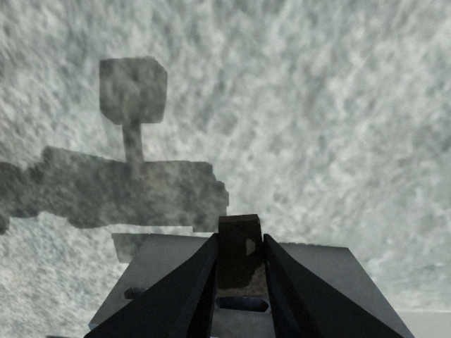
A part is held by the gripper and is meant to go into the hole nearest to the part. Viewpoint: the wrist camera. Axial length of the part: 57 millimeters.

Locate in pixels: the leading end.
(243, 295)

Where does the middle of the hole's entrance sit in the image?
(241, 303)

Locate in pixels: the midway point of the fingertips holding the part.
(240, 241)

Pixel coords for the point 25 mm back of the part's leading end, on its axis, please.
(241, 262)

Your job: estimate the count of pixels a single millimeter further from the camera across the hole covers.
1.6

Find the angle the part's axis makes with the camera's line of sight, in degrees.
42

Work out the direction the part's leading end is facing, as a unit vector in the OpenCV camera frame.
[0.06, 0.98, 0.20]

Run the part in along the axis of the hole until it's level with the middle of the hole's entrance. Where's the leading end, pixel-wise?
(242, 302)

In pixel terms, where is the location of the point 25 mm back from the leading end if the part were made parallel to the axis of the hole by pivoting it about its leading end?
(245, 268)

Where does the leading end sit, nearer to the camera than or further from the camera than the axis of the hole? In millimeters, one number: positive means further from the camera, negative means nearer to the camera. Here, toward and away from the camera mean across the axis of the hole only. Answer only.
0.7

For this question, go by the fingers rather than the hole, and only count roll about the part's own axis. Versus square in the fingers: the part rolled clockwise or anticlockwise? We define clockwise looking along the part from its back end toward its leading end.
anticlockwise

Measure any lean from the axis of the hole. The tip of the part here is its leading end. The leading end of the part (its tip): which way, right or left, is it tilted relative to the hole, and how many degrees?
Right, 6°

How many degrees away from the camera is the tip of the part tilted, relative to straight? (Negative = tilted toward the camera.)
-9°

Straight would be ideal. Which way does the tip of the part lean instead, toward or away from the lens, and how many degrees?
Toward the lens, 9°
